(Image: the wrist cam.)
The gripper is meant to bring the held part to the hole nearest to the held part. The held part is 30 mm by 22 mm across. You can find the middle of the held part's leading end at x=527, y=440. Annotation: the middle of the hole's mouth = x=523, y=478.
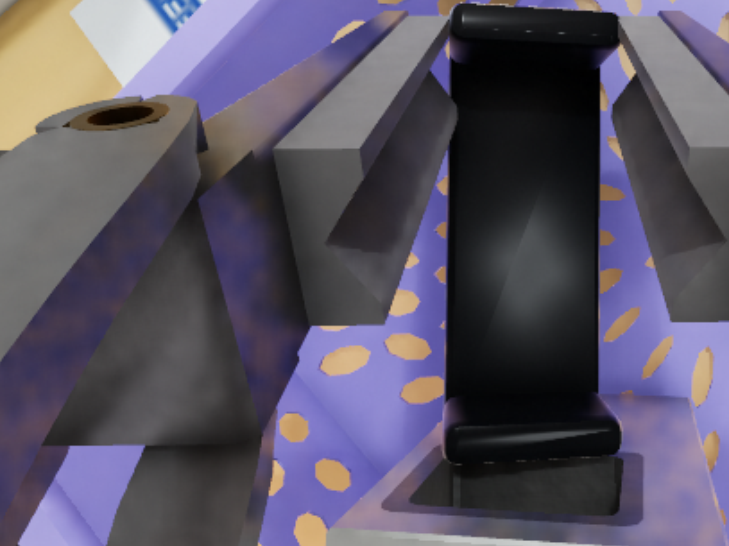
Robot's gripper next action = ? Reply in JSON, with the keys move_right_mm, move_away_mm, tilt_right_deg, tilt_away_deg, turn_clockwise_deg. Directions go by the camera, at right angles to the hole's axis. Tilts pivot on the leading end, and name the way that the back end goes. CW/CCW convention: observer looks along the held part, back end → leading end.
{"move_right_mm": -0.6, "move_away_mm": -13.4, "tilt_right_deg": -1, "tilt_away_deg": 1, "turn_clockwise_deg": 17}
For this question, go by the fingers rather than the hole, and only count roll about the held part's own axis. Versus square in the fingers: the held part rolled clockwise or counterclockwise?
counterclockwise
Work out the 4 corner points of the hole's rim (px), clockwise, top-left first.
x=451, y=449, x=623, y=457, x=618, y=517, x=403, y=504
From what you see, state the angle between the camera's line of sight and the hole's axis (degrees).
69
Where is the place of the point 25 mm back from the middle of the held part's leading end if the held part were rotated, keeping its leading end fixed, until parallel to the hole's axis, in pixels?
x=527, y=300
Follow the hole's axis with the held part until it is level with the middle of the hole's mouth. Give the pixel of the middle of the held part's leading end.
x=527, y=448
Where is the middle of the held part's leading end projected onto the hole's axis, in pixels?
x=523, y=469
